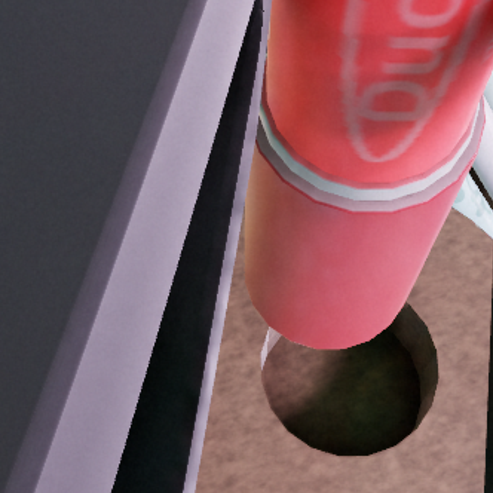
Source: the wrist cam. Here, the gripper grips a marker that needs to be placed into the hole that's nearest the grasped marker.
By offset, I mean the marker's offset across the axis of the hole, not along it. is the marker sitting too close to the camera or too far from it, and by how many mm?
too far from the camera, 4 mm
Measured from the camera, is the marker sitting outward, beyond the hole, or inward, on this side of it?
Outward
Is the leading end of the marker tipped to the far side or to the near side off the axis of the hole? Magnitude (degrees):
Far side, 1°
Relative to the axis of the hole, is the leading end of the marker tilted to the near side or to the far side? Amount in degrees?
Far side, 1°
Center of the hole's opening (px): (350, 365)
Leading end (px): (327, 270)
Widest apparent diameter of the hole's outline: 180 px
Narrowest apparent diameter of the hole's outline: 173 px
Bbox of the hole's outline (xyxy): [261, 281, 438, 456]
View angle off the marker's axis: 19°
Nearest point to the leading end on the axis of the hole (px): (370, 315)
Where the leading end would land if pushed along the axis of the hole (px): (313, 326)
